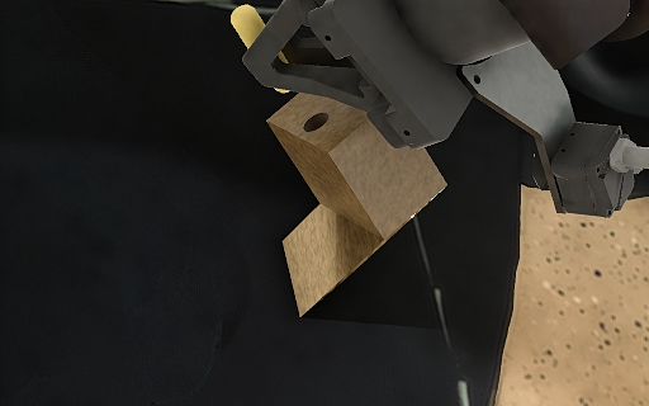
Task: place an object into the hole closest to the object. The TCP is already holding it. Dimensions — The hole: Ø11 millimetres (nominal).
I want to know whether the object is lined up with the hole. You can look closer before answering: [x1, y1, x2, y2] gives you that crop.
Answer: [210, 10, 360, 160]
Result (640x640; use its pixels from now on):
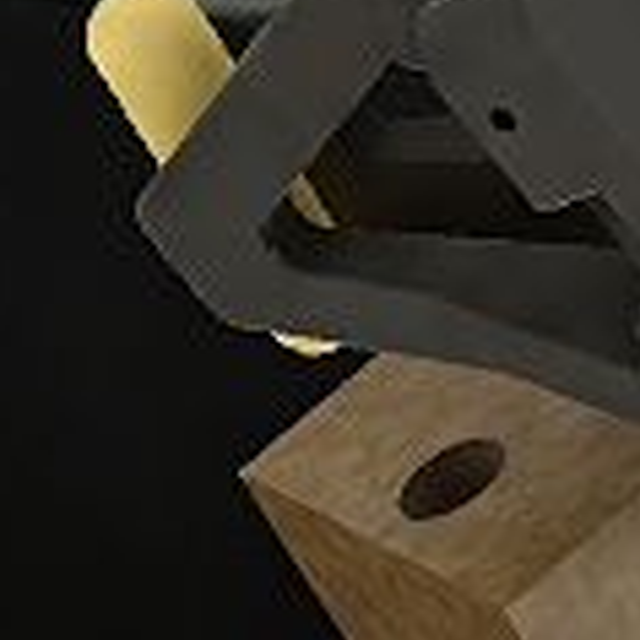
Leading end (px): [337, 334]
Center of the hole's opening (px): [451, 478]
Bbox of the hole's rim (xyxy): [398, 437, 505, 520]
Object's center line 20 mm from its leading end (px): [229, 164]
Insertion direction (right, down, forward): [0.48, 0.73, 0.50]
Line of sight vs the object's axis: 63.5°
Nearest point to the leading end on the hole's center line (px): [373, 357]
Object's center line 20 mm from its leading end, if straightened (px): [228, 166]
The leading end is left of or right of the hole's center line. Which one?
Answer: Left
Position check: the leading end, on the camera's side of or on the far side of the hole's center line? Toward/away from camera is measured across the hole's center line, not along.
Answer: Far side
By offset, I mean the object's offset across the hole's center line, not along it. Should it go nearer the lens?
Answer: Yes
